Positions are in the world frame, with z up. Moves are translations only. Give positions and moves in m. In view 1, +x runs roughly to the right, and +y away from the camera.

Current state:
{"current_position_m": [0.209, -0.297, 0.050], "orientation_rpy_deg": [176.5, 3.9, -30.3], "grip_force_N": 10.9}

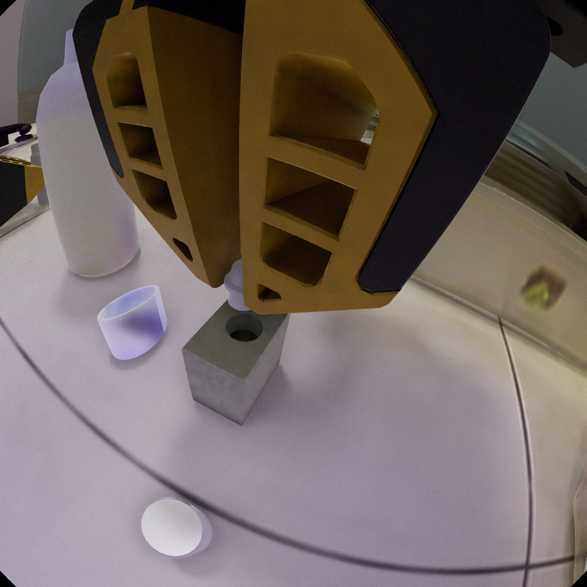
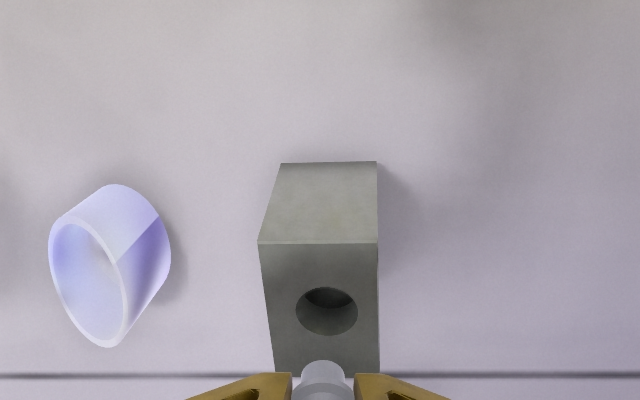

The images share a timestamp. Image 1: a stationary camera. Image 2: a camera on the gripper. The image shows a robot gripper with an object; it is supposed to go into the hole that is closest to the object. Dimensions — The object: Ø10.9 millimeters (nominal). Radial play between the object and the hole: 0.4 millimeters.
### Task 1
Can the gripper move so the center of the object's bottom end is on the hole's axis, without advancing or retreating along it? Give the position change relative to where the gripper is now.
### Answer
[0.001, 0.003, 0.000]
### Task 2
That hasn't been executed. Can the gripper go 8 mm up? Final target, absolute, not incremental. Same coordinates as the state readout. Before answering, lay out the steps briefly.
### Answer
Now at [0.209, -0.297, 0.050]
Move by [0.000, 0.000, 0.008]
x: 0.209 + 0.000 = 0.209
y: -0.297 + 0.000 = -0.297
z: 0.050 + 0.008 = 0.058
Answer: [0.209, -0.297, 0.058]
